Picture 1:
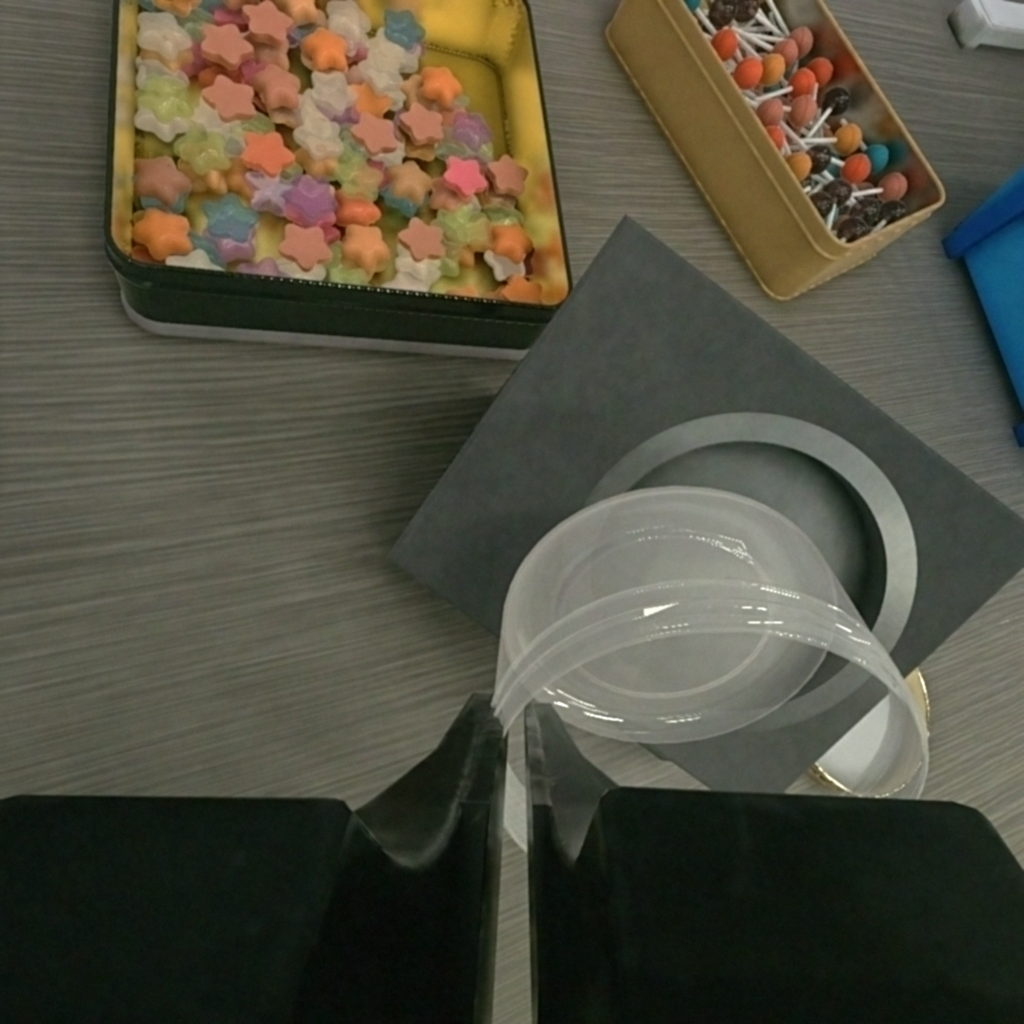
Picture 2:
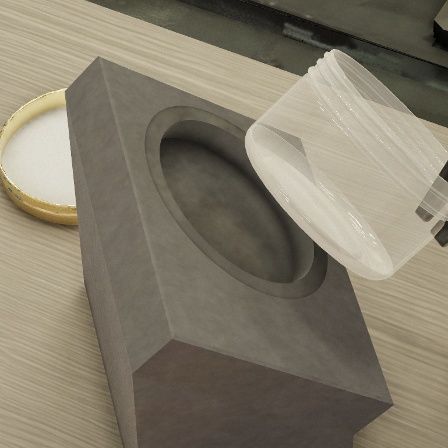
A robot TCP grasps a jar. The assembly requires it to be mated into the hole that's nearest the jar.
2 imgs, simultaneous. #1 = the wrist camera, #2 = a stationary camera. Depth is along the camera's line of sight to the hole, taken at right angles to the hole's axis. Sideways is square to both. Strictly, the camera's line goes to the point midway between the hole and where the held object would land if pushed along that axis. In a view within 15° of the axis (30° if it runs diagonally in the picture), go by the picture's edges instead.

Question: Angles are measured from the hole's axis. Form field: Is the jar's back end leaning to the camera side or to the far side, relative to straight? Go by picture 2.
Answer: The back end leans 17° to the far side.
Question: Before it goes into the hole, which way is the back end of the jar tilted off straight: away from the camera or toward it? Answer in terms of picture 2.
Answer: The back end is tilted 17° away from the camera.
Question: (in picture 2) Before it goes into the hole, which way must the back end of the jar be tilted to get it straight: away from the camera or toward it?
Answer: The back end must be tilted 17° toward the camera.
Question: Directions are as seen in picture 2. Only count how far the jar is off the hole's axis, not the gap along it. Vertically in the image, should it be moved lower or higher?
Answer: Higher
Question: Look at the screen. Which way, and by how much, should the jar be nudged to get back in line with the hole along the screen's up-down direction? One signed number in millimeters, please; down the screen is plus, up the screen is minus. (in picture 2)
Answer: -23 mm
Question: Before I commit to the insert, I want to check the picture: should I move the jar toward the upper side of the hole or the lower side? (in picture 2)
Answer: Move it toward the upper side in the picture.
